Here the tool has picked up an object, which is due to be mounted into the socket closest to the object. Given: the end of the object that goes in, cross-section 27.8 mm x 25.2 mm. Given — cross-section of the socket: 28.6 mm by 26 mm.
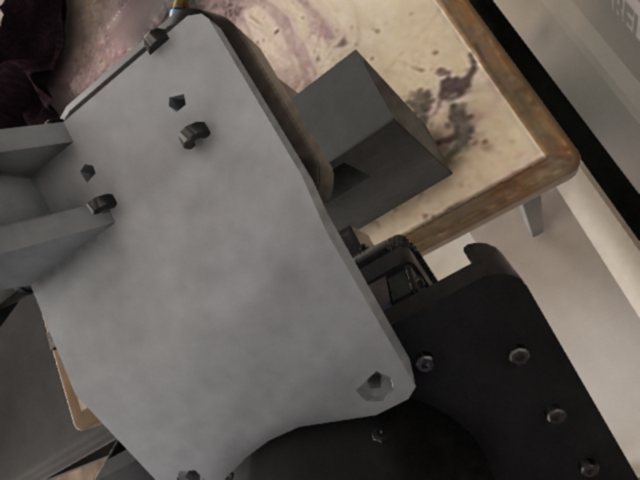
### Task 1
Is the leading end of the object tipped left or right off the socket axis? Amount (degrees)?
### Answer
0.4 degrees left
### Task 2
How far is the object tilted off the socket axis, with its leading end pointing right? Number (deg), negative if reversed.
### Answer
-0.4
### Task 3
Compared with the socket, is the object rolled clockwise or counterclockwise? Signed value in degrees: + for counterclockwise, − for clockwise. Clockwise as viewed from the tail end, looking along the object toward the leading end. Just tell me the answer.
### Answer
-7.7
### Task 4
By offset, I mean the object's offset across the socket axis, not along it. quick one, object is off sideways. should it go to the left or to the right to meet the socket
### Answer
to the right
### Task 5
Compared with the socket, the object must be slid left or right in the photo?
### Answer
Right
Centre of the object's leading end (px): (334, 243)
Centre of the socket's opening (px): (332, 185)
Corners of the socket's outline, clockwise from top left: (292, 196), (343, 162), (370, 176), (323, 205)
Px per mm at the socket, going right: 2.3
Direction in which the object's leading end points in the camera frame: [-0.40, -0.87, 0.27]
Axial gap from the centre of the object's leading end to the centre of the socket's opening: 22.7 mm
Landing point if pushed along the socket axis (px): (313, 197)
